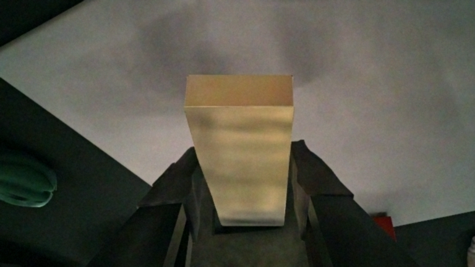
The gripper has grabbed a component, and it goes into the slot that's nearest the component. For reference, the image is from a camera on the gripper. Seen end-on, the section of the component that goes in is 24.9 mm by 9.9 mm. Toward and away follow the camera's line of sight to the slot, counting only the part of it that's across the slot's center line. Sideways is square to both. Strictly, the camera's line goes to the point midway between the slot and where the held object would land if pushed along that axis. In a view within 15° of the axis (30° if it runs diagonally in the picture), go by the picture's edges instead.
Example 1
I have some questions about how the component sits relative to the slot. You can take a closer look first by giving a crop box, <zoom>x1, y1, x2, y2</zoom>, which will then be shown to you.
<zoom>110, 17, 360, 267</zoom>
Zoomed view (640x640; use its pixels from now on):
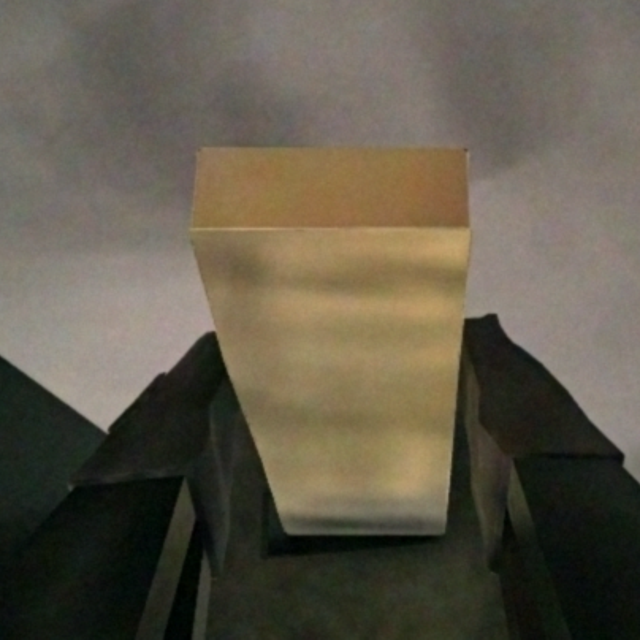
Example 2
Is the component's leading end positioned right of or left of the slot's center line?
right
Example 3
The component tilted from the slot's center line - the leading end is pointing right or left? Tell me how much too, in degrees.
7° left
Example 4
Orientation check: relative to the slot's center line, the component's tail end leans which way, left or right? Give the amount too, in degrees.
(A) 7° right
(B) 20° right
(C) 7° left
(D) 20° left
A
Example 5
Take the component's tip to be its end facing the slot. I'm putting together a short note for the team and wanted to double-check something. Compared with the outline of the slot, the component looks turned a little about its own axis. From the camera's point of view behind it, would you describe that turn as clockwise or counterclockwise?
Clockwise
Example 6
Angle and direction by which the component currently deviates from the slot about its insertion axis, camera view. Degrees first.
2° clockwise
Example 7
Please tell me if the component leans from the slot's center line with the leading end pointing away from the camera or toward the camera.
away
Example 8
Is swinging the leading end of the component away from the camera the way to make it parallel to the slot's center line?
no
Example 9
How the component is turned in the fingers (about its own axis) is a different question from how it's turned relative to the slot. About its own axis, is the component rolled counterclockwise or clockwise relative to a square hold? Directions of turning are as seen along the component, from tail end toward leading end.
clockwise
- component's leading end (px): (365, 505)
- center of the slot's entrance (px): (348, 515)
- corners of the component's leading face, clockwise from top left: (288, 475), (443, 475), (445, 536), (285, 535)
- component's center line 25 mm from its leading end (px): (358, 434)
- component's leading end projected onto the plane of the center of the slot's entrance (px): (368, 513)
